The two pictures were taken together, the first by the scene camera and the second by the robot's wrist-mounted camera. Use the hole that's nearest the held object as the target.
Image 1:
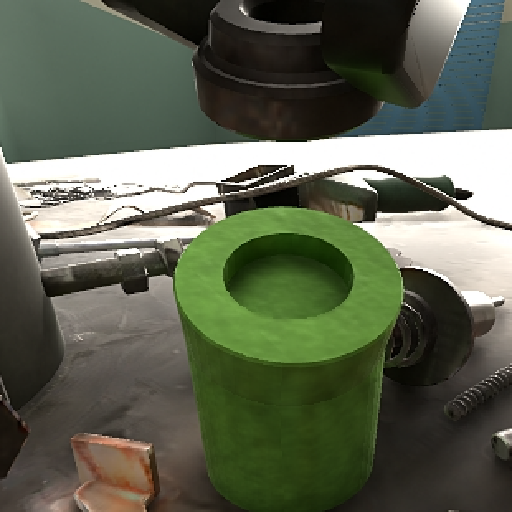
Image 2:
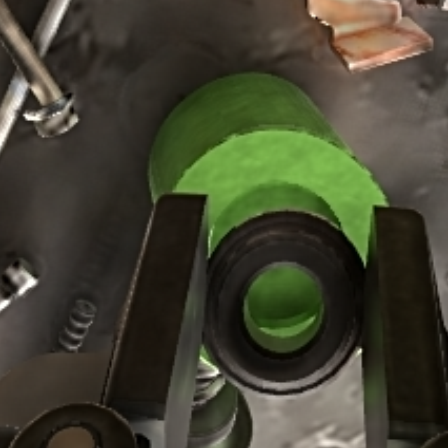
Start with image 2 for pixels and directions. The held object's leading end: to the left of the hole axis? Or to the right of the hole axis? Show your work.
Leading end at [283, 295], hole at [276, 254]
Gap along the axis ≈ 30.8 mm
Pushed straight in, it lands at [285, 254]
Its miss has a component of 9.3 px right
Scale that way ≈ 5.39 px/mm
Offset = 9.3 / 5.39 = 1.7 mm
=> right
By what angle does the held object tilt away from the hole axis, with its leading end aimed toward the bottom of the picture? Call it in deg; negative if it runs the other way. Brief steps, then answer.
Leading end at [283, 295]
10 mm back along its center line: [283, 309]
If it were straight, that would be at [283, 313]
The difference has a component of 4.3 px toward the top of the picture
At about 7.75 px/mm, that's 4.3 / 7.75 = 0.6 mm
Its rear end leans asin(0.6 / 10) = 3° that way, so its leading end points toward the bottom of the picture
=> +3
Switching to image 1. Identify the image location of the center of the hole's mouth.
[288, 272]
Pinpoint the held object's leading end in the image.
[290, 98]
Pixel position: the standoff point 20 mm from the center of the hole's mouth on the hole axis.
[296, 176]
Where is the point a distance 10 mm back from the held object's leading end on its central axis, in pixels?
[293, 6]
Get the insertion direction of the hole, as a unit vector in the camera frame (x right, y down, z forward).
[-0.02, 0.60, 0.80]
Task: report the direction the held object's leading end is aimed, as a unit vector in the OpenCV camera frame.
[0.01, 0.56, 0.83]
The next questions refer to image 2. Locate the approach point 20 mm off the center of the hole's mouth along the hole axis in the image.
[273, 279]
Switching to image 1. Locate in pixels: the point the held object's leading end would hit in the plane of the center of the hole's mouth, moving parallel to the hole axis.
[281, 269]
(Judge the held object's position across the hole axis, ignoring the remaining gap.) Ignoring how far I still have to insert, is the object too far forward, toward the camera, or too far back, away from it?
It's too far back.
